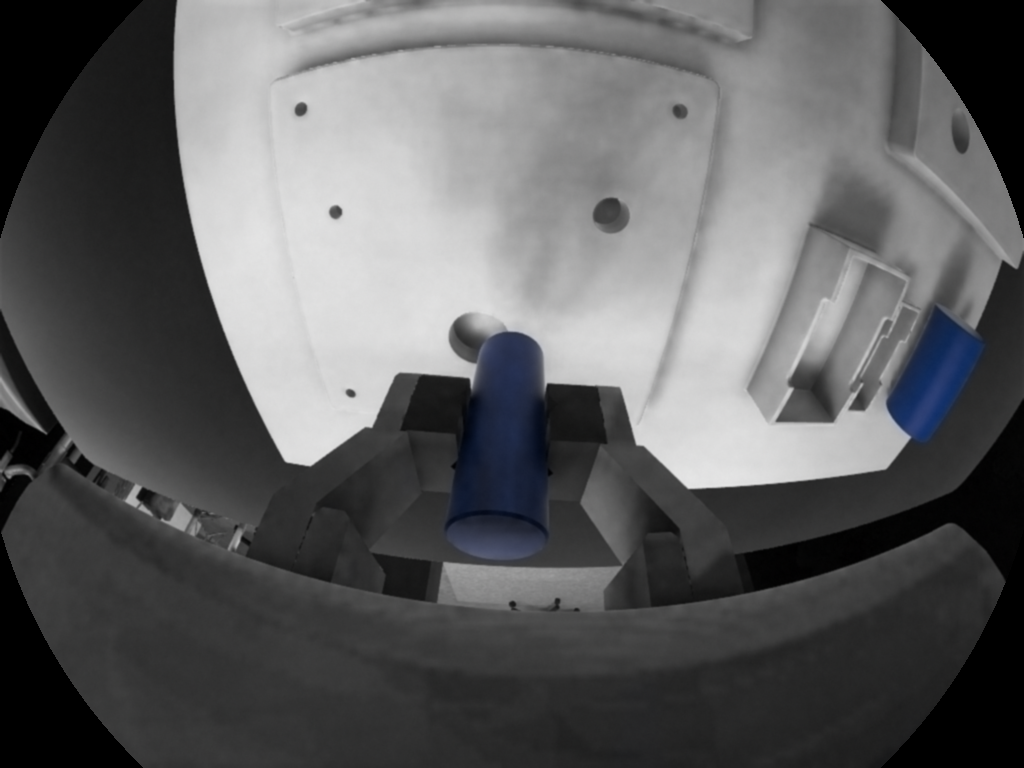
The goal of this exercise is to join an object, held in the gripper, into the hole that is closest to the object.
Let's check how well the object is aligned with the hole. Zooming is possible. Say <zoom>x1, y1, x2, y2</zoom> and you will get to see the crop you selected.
<zoom>350, 230, 740, 620</zoom>
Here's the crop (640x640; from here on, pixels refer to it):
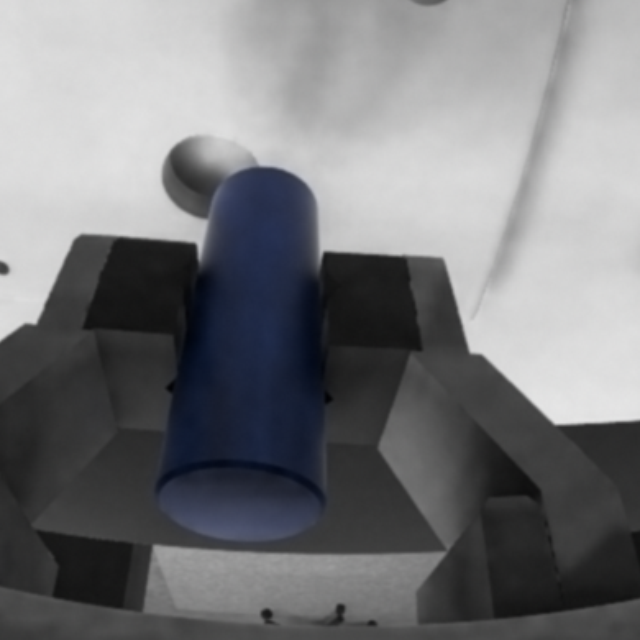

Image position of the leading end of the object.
(264, 211)

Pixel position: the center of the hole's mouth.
(211, 178)

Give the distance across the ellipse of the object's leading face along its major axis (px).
107

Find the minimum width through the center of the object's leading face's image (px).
88

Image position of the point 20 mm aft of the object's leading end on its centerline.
(256, 301)

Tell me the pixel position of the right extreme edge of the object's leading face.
(317, 219)

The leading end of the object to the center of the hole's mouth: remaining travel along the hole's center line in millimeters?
12.8 mm

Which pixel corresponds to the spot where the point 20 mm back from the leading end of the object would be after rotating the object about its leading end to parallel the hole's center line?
(258, 301)

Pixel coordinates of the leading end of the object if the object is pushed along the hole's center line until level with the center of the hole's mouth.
(267, 168)

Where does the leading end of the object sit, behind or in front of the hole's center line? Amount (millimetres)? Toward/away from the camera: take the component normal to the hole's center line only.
3.6 mm in front

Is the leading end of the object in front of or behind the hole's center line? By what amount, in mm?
3.6 mm in front

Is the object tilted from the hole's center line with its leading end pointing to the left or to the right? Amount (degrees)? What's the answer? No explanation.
1° right

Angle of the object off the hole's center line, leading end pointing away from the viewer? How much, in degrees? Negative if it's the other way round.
0

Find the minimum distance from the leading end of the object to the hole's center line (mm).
9.9
